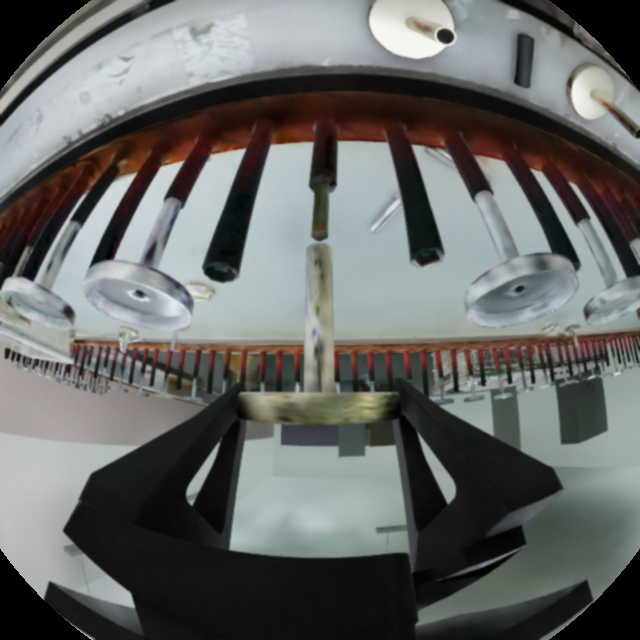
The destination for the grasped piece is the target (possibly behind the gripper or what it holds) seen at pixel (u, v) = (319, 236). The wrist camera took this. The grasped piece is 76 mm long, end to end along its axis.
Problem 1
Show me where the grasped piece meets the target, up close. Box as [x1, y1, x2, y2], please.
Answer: [270, 200, 380, 310]
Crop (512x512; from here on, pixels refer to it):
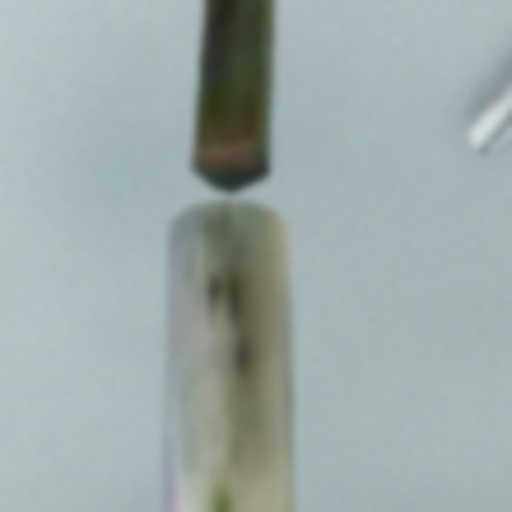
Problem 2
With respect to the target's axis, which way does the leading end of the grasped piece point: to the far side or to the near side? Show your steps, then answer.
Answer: If it were straight, the grasped piece would be seen about 53° from end-on
It's seen about 58° from end-on
Its back end leans 58 - 53 = 5° to the far side, so its leading end points to the near side
So: near side
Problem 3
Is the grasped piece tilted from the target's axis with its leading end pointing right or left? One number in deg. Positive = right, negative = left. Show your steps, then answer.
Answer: Leading end at (228, 232)
20 mm back along its center line: (228, 410)
If it were straight, that would be at (226, 400)
The difference has a component of 2.5 px right
At about 10.5 px/mm, that's 2.5 / 10.5 = 0.2 mm
Its back end leans asin(0.2 / 20) = 1° that way, so its leading end points left
So: -1
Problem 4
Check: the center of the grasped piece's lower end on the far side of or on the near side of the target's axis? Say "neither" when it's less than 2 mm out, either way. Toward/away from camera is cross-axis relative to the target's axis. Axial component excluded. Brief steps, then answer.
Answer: Leading end at (228, 232), target at (231, 169)
Gap along the axis ≈ 6.2 mm
Pushed straight on, it lands at (229, 186)
Its miss has a component of 16.5 px to the far side
Scale that way ≈ 6.07 px/mm
Offset = 16.5 / 6.07 = 2.7 mm
So: far side
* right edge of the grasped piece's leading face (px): (289, 233)
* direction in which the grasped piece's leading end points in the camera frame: [0.00, -0.96, 0.29]
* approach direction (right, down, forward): [0.01, -0.92, 0.39]
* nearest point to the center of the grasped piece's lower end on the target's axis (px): (230, 216)
